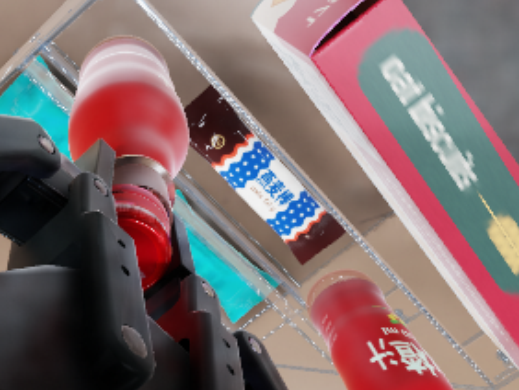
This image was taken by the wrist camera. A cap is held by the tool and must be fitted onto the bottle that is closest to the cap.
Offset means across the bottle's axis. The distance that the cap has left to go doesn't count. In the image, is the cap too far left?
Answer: Yes

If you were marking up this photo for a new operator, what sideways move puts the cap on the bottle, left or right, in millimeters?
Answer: Right, 4 mm

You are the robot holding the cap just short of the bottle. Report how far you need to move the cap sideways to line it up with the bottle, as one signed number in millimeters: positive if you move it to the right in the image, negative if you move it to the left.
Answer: +4 mm
